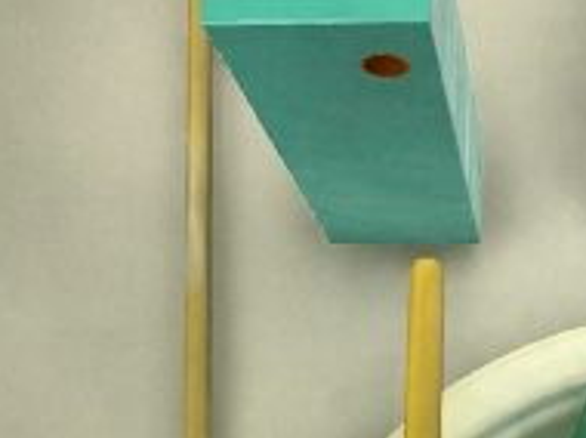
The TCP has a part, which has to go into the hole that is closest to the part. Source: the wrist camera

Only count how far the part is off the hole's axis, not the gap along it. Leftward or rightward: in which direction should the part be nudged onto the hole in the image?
Leftward
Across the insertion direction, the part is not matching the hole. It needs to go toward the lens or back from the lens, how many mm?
Back from the lens, 2.5 mm.
